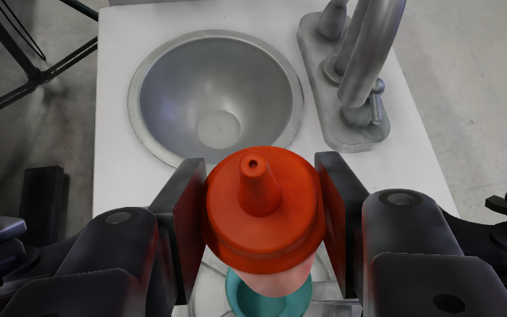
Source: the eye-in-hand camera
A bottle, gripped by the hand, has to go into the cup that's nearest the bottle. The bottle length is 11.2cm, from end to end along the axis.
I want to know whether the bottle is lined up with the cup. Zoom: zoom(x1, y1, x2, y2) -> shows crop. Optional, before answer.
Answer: zoom(220, 37, 500, 317)
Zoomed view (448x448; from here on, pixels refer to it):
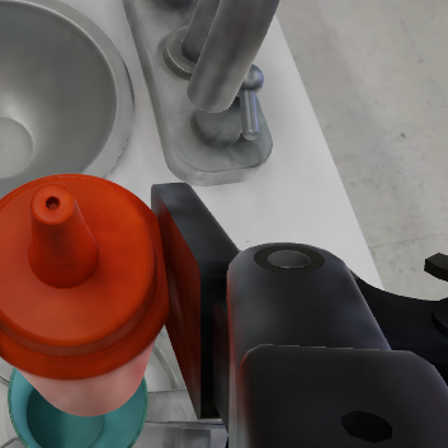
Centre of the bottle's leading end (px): [86, 353]
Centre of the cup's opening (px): [78, 395]
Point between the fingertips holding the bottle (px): [67, 243]
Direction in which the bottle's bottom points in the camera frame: [0.09, 0.41, 0.91]

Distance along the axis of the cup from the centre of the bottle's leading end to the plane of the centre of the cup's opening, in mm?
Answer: Unclear when looking along the axis: roughly 34 to 57 mm. A side view would help.
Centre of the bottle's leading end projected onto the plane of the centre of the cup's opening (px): [75, 373]
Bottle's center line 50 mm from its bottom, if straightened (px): [110, 310]

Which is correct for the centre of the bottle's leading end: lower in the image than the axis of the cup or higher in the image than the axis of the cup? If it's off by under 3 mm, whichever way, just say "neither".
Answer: Higher

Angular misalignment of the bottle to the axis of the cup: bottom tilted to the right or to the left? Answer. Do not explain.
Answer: Right

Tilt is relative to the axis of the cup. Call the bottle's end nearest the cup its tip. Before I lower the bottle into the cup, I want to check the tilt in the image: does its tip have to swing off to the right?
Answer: No

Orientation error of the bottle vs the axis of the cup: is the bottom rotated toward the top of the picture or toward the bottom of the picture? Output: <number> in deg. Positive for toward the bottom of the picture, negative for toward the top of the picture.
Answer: -1

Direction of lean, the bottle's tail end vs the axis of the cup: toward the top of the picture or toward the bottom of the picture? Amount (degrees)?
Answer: Down, 1°
